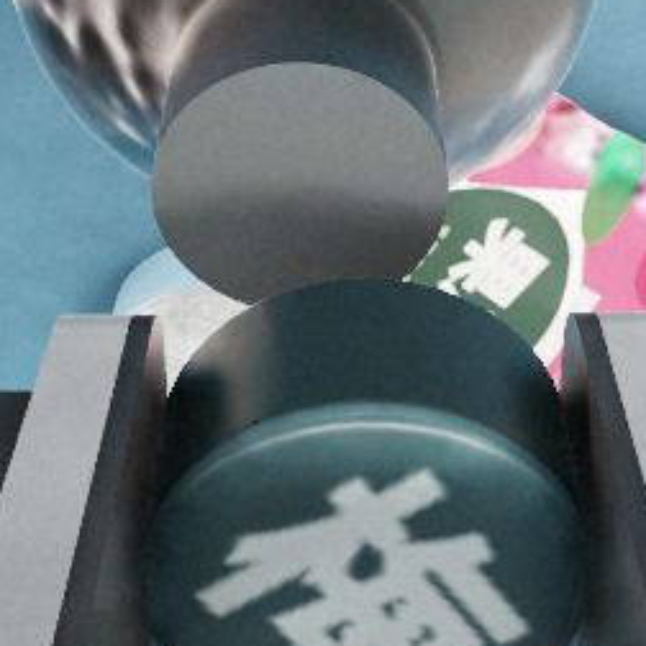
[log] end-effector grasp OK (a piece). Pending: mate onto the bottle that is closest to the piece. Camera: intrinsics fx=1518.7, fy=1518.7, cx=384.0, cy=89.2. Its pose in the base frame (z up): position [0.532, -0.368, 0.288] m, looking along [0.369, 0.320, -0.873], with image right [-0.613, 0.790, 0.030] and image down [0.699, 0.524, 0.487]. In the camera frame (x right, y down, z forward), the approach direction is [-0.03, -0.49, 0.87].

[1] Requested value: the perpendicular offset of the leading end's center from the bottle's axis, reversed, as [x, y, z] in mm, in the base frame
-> [-5.2, -10.0, 0.0]
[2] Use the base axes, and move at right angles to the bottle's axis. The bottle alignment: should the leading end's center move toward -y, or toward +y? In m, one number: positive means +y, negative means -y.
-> -0.0100
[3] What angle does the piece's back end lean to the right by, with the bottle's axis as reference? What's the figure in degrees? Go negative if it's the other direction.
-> 0
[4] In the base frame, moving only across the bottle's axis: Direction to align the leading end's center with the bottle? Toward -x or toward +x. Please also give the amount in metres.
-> -x, 0.0052 m
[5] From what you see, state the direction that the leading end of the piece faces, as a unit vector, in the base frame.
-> [0.04, 0.04, -1.00]
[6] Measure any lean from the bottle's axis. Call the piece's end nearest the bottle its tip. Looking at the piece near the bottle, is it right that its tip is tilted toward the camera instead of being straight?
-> No
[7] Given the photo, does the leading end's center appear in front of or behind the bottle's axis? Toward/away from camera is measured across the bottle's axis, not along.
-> behind
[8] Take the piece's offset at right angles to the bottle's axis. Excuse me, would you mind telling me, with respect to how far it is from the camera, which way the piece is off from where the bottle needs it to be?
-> Too far from the camera
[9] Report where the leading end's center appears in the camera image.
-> [363, 446]
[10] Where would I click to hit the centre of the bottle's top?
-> [300, 193]
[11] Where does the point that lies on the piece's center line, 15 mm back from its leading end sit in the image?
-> [366, 597]
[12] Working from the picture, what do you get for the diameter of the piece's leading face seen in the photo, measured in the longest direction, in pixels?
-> 405 px
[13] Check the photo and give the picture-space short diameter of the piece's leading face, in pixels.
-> 321 px
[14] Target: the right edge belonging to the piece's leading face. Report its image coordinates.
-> [565, 445]
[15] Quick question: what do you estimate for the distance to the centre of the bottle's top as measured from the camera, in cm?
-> 12.3 cm
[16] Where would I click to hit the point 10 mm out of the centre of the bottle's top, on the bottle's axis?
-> [297, 266]
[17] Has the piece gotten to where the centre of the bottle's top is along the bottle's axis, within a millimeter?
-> no
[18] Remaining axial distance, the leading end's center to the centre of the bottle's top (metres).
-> 0.0183 m
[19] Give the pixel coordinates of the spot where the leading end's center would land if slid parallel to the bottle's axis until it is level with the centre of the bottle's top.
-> [359, 295]
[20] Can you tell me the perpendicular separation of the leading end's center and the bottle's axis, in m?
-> 0.0113 m
